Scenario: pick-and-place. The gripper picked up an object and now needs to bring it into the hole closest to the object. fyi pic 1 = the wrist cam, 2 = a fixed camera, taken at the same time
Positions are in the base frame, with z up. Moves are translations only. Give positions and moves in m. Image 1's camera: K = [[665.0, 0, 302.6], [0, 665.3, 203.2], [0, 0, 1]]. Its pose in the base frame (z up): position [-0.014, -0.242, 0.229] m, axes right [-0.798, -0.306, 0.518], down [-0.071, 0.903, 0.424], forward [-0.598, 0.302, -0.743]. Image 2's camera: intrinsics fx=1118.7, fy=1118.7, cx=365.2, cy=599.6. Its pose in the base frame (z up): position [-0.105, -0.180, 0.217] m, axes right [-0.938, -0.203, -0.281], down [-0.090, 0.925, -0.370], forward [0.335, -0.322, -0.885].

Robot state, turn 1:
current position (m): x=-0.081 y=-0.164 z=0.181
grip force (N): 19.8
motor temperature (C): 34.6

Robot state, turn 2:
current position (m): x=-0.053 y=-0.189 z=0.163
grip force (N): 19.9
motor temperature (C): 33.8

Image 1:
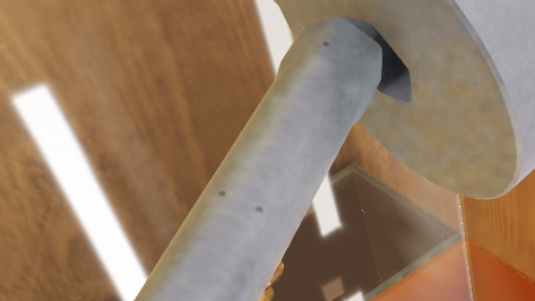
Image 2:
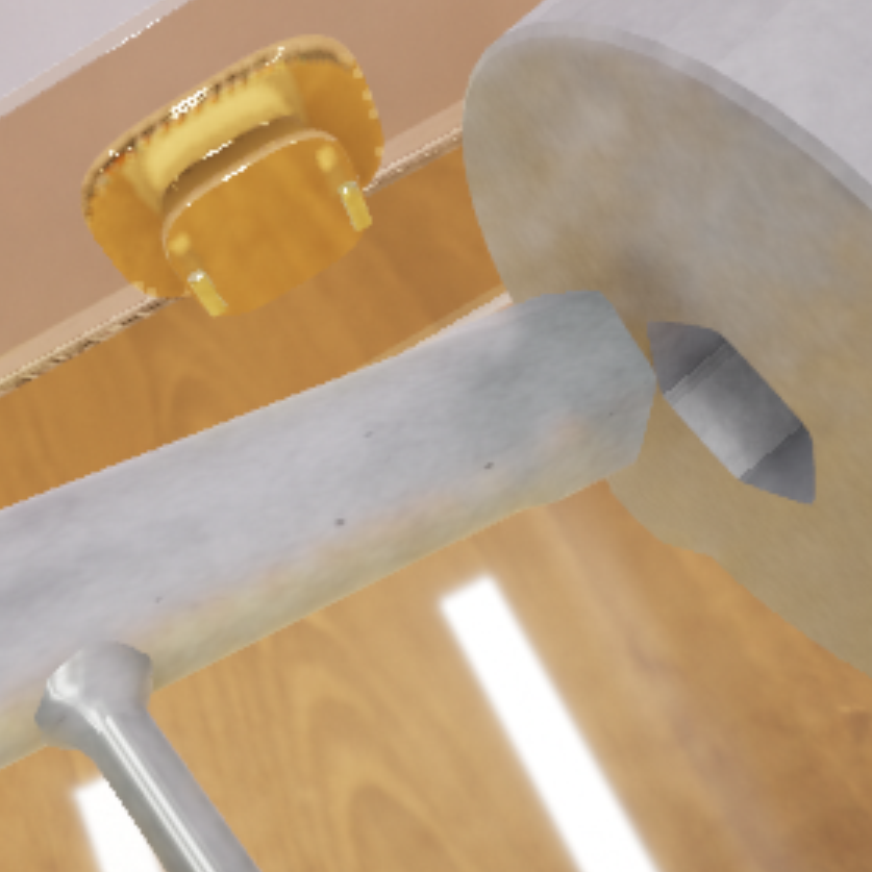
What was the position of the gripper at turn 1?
x=-0.081 y=-0.164 z=0.181
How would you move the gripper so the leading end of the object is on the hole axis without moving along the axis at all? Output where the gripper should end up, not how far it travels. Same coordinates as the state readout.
x=-0.060 y=-0.183 z=0.158
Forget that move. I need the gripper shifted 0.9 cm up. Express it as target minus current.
x=0.000 y=0.000 z=0.009
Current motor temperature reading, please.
33.8 C
